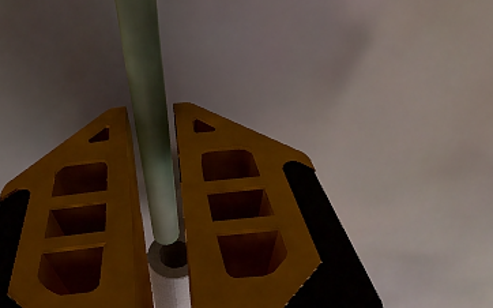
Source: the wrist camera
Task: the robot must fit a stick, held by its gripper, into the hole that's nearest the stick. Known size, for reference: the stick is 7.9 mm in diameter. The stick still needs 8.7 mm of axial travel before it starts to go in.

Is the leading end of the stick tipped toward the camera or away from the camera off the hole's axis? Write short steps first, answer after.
Leading end at (166, 233)
50 mm back along its center line: (151, 122)
If it were straight, that would be at (150, 107)
The difference has a component of 13.6 px toward the camera
At about 2.66 px/mm, that's 13.6 / 2.66 = 5.1 mm
Its back end leans asin(5.1 / 50) = 6° that way, so its leading end points away from the camera
Answer: Away
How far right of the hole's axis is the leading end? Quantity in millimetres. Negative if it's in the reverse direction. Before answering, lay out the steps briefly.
Leading end at (166, 233), hole at (175, 254)
Gap along the axis ≈ 8.7 mm
Pushed straight in, it lands at (168, 250)
Its miss has a component of 6.5 px left
Scale that way ≈ 3.18 px/mm
Offset = 6.5 / 3.18 = 2.0 mm
Answer: -2.0
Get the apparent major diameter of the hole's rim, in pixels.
34
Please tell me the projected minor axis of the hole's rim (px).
28
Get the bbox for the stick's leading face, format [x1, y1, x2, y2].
[153, 222, 179, 244]
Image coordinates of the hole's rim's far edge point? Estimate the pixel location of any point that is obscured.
(173, 240)
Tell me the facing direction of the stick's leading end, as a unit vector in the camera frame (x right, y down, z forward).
[0.09, 0.67, 0.74]
